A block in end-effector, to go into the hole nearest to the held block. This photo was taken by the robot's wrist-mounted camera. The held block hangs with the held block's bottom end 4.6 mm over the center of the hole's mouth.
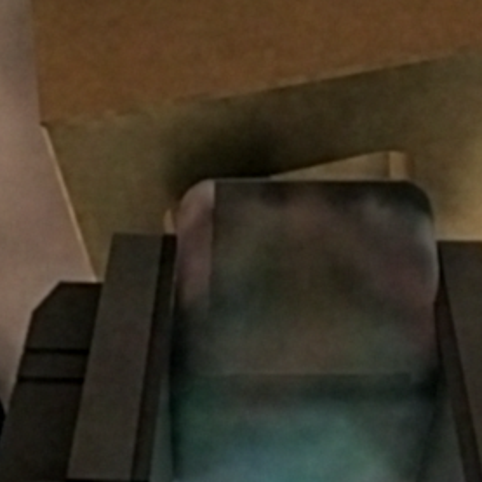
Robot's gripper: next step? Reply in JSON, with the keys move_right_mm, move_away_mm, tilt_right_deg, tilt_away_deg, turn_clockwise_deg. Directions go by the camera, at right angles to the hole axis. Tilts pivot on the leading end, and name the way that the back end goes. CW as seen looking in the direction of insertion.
{"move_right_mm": -0.5, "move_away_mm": 7.7, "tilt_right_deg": 10, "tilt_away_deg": 2, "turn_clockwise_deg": -8}

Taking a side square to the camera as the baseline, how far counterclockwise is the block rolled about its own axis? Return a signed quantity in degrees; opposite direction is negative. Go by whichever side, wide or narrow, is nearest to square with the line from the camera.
-4

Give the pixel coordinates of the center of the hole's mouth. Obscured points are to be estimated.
(296, 250)

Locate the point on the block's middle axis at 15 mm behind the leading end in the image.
(299, 362)

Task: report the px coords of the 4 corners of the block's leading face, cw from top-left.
(185, 160), (428, 170), (398, 314), (184, 307)

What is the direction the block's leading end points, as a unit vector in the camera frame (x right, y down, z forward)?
[0.01, -0.76, 0.65]

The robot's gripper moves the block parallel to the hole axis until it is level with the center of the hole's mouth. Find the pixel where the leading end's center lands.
(291, 209)
